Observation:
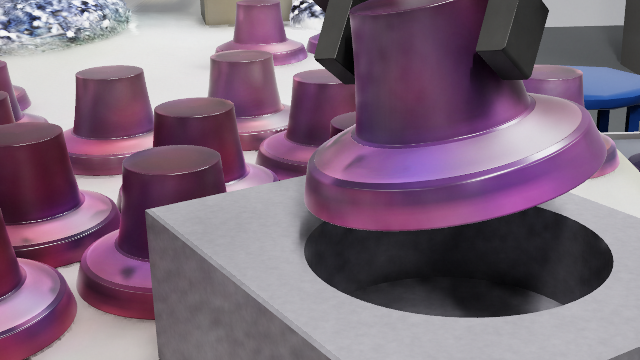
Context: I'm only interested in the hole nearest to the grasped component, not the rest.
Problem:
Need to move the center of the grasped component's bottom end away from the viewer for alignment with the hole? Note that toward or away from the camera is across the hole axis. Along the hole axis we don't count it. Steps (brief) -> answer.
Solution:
Lower end at (450, 169), hole at (455, 246)
Gap along the axis ≈ 19.8 mm
Pushed straight in, it lands at (448, 238)
Its miss has a component of 7.8 px away from the viewer
Scale that way ≈ 1.45 px/mm
Offset = 7.8 / 1.45 = 5.4 mm
Final answer: no
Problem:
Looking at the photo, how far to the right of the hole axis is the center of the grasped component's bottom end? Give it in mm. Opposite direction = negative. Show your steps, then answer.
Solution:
Lower end at (450, 169), hole at (455, 246)
Gap along the axis ≈ 19.8 mm
Pushed straight in, it lands at (448, 238)
Its miss has a component of 6.3 px to the left
Scale that way ≈ 3.76 px/mm
Offset = 6.3 / 3.76 = 1.7 mm
Final answer: -1.7
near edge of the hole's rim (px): (453, 317)
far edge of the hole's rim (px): (456, 195)
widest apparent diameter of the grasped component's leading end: 305 px
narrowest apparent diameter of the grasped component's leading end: 99 px
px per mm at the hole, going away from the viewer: 1.5
